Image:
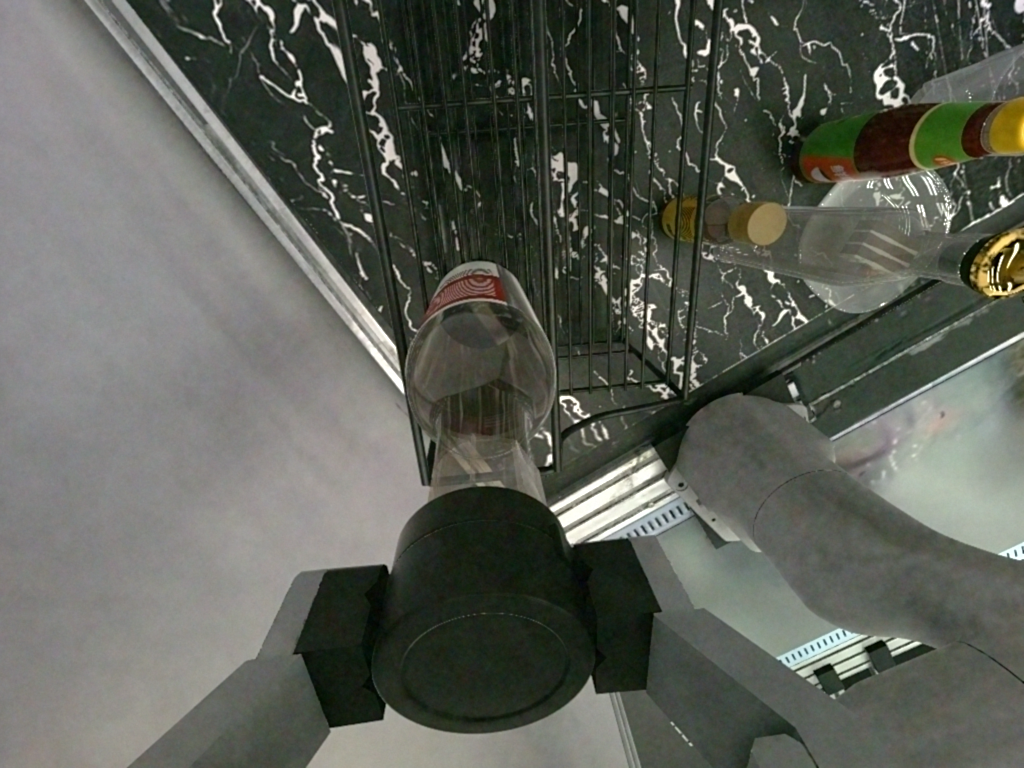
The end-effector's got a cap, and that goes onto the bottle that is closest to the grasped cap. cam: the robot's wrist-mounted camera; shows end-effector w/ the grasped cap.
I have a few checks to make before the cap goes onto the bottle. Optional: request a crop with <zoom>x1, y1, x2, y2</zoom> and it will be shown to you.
<zoom>350, 388, 730, 768</zoom>
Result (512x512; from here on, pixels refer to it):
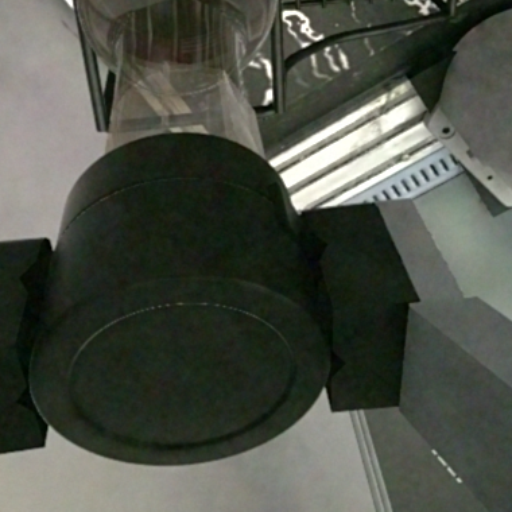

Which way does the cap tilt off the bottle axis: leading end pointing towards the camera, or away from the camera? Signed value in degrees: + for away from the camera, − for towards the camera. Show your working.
Leading end at [179, 221]
20 mm back along its center line: [182, 355]
If it were straight, that would be at [180, 350]
The difference has a component of 5.2 px away from the camera
At about 6.03 px/mm, that's 5.2 / 6.03 = 0.9 mm
Its back end leans asin(0.9 / 20) = 3° that way, so its leading end points towards the camera
Final answer: -3

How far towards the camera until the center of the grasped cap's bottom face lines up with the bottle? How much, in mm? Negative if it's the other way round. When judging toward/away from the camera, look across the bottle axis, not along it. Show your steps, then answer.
Leading end at [179, 221], bottle at [182, 195]
Gap along the axis ≈ 10.8 mm
Pushed straight on, it lands at [178, 172]
Its miss has a component of 22.2 px towards the camera
Scale that way ≈ 4.88 px/mm
Offset = 22.2 / 4.88 = 4.5 mm
Final answer: -4.5

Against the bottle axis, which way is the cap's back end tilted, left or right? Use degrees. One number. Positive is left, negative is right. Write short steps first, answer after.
Leading end at [179, 221]
20 mm back along its center line: [182, 355]
If it were straight, that would be at [180, 350]
The difference has a component of 1.4 px right
At about 8.75 px/mm, that's 1.4 / 8.75 = 0.2 mm
Its back end leans asin(0.2 / 20) = 1° that way, so its leading end points left
Final answer: -1
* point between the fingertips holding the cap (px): [180, 249]
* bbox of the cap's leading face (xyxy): [63, 129, 291, 300]
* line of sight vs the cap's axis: 46 degrees
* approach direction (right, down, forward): [-0.07, -0.38, 0.92]
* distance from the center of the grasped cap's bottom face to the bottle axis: 4.6 mm
